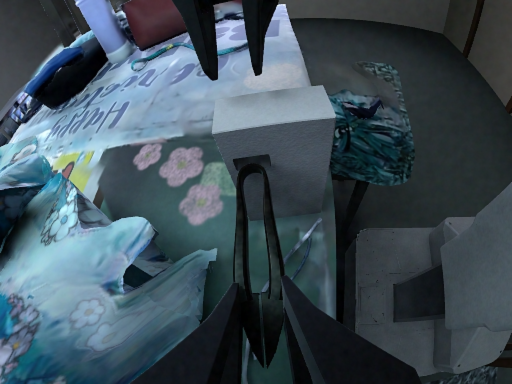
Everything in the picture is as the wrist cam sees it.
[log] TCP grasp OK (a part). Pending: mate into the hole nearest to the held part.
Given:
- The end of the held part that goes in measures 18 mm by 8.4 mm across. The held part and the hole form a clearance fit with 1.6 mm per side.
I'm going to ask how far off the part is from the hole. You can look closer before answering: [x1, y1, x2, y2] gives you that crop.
[170, 80, 330, 240]
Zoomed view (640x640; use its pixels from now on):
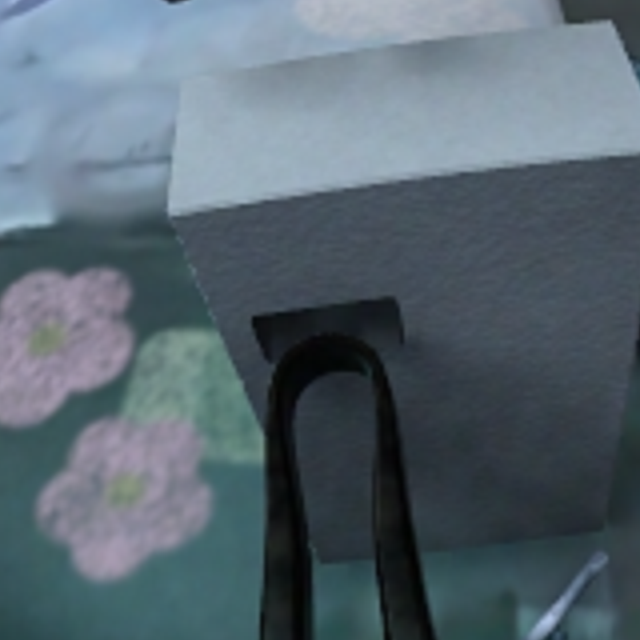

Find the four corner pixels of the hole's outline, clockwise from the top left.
(248, 316), (397, 295), (406, 345), (266, 364)

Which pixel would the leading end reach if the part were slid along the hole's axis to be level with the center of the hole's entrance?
(328, 331)

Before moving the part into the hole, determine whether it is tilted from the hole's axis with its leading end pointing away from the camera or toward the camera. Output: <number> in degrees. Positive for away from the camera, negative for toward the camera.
-3

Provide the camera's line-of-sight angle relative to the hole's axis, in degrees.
52°

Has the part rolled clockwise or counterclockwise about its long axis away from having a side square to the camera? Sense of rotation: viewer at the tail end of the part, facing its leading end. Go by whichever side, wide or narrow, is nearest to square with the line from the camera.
Counterclockwise

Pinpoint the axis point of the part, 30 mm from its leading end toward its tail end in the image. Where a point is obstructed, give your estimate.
(341, 541)

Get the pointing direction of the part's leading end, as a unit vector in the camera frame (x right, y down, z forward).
[-0.06, -0.87, 0.48]

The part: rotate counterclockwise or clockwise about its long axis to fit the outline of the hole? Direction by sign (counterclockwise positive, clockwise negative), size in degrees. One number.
-4

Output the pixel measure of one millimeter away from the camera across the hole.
4.3

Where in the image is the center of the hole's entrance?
(329, 331)

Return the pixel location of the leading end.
(328, 348)

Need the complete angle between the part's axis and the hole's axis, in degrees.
3°

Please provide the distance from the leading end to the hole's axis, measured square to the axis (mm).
0.2 mm
